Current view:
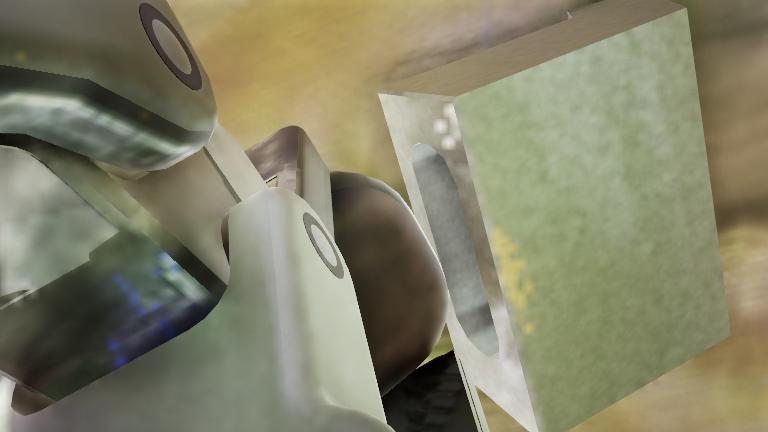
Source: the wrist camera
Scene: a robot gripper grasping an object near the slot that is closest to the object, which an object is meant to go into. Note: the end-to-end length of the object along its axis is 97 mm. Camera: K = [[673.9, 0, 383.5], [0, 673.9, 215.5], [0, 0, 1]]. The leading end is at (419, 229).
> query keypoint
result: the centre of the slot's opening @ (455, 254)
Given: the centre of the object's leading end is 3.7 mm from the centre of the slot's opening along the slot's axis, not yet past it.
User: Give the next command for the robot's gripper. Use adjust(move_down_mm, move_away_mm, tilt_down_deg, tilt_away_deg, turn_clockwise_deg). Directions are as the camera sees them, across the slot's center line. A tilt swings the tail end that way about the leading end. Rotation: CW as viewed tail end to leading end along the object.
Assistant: adjust(6.1, -0.6, -13, -3, 0)
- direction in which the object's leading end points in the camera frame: [0.78, -0.58, 0.25]
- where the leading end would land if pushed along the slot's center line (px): (438, 221)
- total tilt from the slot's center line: 13°
